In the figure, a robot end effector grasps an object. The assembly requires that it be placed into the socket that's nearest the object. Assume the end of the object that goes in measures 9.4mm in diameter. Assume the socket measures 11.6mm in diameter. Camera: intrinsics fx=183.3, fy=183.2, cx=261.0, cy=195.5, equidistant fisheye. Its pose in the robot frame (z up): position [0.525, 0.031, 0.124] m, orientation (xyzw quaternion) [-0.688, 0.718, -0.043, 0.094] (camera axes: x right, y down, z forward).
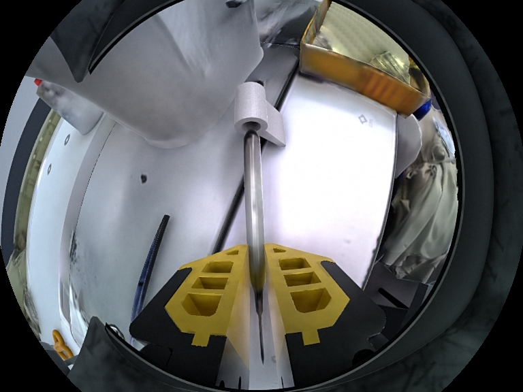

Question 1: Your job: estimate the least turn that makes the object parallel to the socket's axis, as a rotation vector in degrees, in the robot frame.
[0, 4, 1]

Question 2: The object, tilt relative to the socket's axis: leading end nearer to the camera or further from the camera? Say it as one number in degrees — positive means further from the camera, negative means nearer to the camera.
-4

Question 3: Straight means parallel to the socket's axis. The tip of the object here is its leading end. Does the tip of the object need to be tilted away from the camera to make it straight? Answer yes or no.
yes
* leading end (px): [251, 131]
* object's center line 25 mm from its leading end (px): [252, 172]
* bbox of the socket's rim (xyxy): [241, 121, 261, 131]
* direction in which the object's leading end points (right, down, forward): [-0.05, -0.99, 0.12]
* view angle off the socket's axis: 57°
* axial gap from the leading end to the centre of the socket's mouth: 3.2 mm
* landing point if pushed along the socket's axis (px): [251, 126]
